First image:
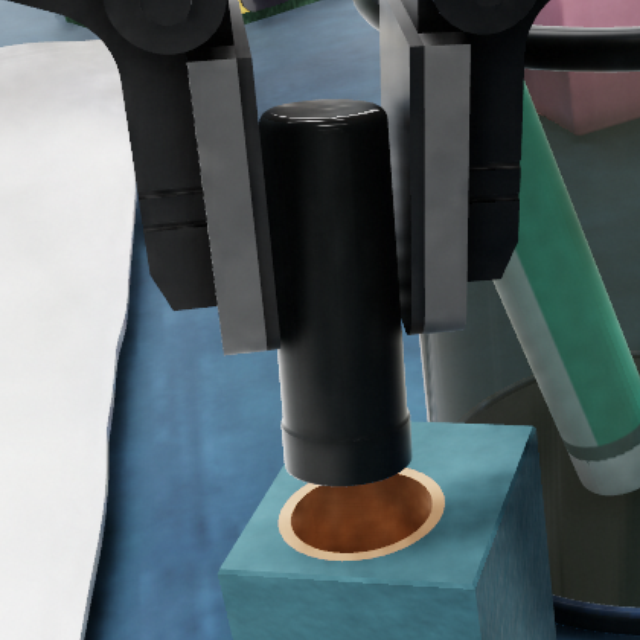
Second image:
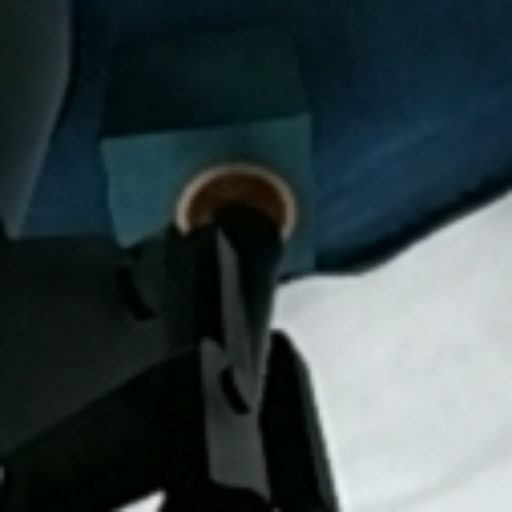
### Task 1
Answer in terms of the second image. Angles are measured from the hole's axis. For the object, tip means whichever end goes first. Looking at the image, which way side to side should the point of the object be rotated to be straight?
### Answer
Left
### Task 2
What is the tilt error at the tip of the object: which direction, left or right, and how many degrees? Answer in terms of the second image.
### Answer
Right, 10°
